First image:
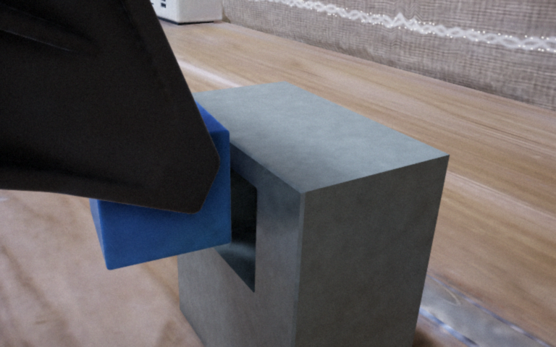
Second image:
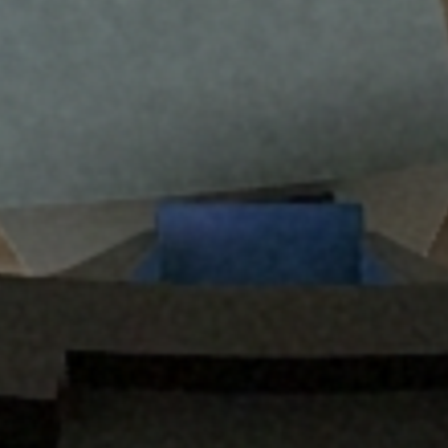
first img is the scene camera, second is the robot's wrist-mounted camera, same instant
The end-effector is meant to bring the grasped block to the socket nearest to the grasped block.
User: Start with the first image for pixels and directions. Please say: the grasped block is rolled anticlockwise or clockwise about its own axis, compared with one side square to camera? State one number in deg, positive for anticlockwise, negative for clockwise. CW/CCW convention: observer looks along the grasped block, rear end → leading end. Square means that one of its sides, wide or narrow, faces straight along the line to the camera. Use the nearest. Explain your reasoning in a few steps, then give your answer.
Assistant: Across its leading end, its midline runs from [209, 111] to [213, 216]
Square to the camera, that would run from [202, 109] to [220, 223]
So it's rolled about 25° clockwise
=> -25
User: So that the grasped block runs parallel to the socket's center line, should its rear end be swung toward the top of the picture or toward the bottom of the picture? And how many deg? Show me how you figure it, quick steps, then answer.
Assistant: Leading end at [211, 166]
10 mm back along its center line: [166, 173]
If it were straight, that would be at [168, 175]
The difference has a component of 2.4 px toward the top of the picture
At about 4.67 px/mm, that's 2.4 / 4.67 = 0.5 mm
Its rear end leans asin(0.5 / 10) = 3° that way, so its leading end points toward the bottom of the picture
=> Down, 3°
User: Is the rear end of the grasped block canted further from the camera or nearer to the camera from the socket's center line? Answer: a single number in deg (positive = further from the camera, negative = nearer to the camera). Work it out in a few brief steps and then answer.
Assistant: Leading end at [211, 166]
10 mm back along its center line: [166, 173]
If it were straight, that would be at [168, 175]
The difference has a component of 1.7 px further from the camera
At about 1.49 px/mm, that's 1.7 / 1.49 = 1.1 mm
Its rear end leans asin(1.1 / 10) = 6° that way, so its leading end points nearer to the camera
=> 6
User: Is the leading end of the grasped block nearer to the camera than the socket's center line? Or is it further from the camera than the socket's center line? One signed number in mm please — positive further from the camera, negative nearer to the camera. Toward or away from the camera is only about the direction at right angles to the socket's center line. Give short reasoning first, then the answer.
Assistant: The first image: leading end at [211, 166], socket at [227, 216]
The second image: leading end at [261, 227], socket at [255, 227]
Let g be the gap along the axis, d the offset away from the first image's camera, and s the offset downward in the first image
s ≈ -12.1 mm
In the first image it looks 0.7 mm out along the axis: 0.92 g + 0.39 d + 0.02 s = 0.7
In the second image it looks 0.8 mm across the axis (right is positive): -0.88 d + 0.47 s = 0.8
Solving: g = 4.1 mm, d = -7.4 mm
=> -7.4
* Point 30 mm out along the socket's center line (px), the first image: [99, 250]
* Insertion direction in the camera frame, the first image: [0.85, -0.20, 0.49]
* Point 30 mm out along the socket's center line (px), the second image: [283, 425]
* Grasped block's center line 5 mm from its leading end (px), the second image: [261, 263]
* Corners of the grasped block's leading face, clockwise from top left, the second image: [156, 200], [364, 200], [352, 249], [172, 249]
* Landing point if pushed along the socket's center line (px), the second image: [257, 199]
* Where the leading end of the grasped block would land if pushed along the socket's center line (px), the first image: [228, 163]
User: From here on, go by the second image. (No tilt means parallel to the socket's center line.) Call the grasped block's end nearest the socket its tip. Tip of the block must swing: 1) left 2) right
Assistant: 1
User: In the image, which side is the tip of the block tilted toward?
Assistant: Right
